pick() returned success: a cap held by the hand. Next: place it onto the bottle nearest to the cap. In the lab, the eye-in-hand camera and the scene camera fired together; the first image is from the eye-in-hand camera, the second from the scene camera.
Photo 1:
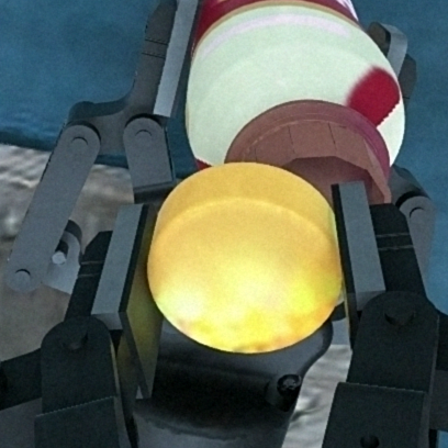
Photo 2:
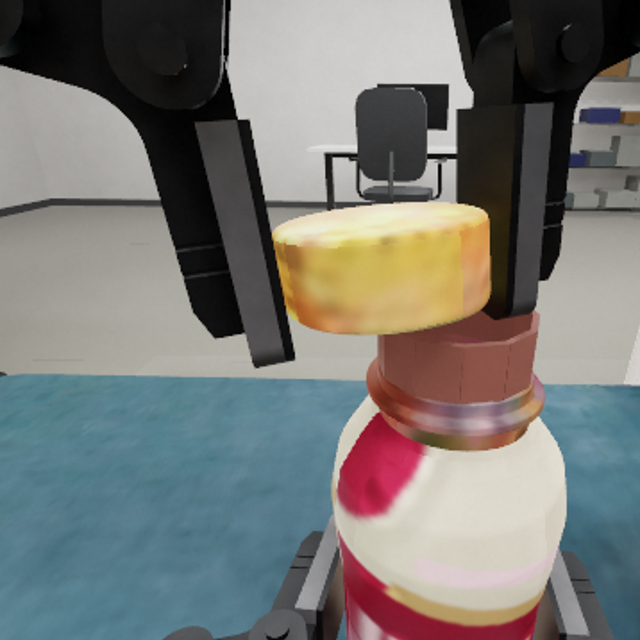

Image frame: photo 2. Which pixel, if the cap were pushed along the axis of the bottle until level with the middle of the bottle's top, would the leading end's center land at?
(389,318)

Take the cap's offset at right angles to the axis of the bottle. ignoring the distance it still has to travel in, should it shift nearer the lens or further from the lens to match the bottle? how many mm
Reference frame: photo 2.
further from the lens, 4.8 mm

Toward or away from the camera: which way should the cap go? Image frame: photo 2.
Away from the camera

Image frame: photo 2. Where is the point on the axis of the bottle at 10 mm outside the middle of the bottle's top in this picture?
(461,263)

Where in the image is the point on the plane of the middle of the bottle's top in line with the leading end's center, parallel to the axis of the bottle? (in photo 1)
(246,224)

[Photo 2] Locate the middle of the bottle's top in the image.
(458,310)

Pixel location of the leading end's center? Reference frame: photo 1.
(247,234)

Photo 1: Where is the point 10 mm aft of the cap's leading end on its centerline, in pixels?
(246,263)

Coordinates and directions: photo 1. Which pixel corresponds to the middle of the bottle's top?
(314,216)

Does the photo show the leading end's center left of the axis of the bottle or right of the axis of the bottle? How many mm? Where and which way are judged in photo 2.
13.9 mm left

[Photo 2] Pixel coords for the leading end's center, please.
(389,300)

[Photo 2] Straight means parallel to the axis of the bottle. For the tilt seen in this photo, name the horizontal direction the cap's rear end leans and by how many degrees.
Left, 4°

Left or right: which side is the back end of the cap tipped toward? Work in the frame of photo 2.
Left

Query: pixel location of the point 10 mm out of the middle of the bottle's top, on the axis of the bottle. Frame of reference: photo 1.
(320,245)

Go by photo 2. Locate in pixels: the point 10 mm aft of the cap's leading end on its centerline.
(385,250)
